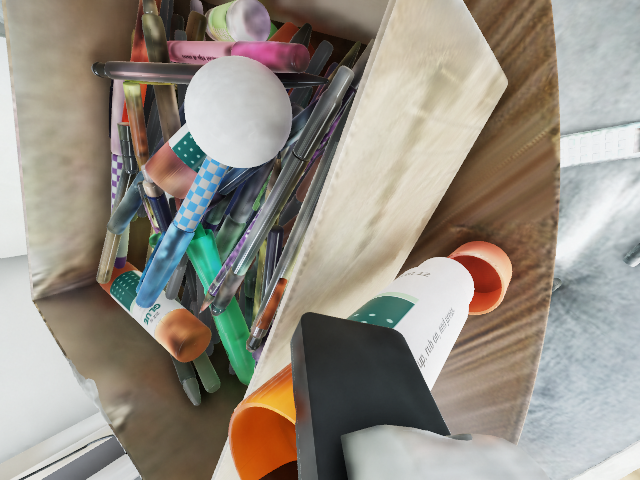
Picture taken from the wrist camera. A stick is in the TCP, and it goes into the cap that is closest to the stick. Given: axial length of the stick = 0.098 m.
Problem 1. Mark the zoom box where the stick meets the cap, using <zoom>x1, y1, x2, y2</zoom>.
<zoom>360, 170, 530, 340</zoom>
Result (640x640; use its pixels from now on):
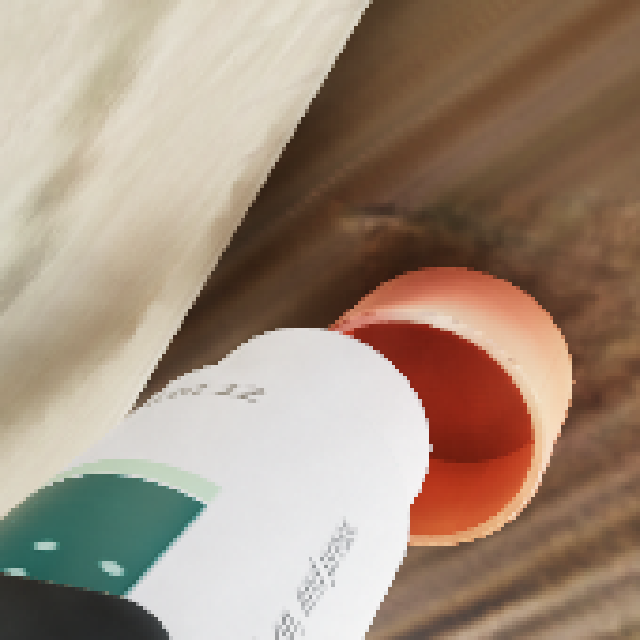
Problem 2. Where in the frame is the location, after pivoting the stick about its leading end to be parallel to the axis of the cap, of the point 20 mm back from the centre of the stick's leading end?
(249, 498)
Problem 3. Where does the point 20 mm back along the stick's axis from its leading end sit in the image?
(255, 499)
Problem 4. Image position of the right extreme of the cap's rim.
(534, 455)
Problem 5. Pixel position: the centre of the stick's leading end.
(310, 433)
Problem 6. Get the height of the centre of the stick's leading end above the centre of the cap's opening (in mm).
6.1
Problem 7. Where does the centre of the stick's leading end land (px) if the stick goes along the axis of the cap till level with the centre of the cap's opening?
(326, 416)
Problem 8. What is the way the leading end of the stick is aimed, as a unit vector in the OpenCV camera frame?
[0.57, -0.20, 0.80]
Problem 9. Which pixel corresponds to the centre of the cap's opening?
(406, 429)
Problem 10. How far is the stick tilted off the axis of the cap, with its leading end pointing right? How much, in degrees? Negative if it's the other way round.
-2
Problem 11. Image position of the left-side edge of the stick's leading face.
(203, 411)
